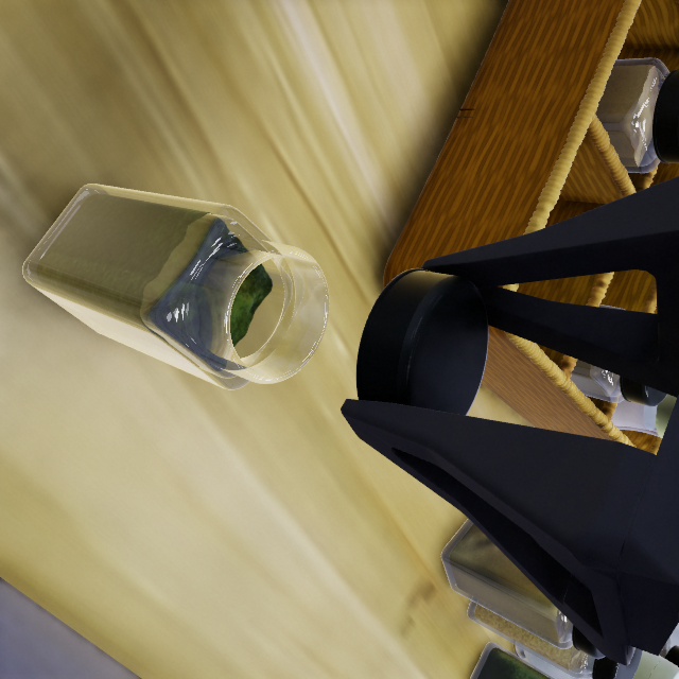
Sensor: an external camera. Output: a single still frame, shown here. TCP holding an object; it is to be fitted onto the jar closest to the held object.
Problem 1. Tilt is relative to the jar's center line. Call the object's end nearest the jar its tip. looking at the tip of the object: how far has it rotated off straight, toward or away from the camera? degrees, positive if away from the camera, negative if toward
-7.1°

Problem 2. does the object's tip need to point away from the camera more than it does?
yes

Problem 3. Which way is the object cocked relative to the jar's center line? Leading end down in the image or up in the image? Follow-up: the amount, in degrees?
Down, 2.8°

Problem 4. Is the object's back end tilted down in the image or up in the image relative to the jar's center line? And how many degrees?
Up, 2.8°

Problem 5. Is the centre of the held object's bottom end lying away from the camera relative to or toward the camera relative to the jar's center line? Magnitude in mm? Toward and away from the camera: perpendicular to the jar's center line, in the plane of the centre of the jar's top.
Away, 18.9 mm

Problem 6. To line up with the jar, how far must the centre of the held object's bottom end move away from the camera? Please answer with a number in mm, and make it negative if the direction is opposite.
-18.9
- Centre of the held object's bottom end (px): [405, 352]
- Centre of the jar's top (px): [281, 315]
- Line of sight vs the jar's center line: 42.4°
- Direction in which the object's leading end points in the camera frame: [-0.79, -0.18, 0.58]
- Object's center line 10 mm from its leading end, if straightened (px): [436, 361]
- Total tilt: 7.7°
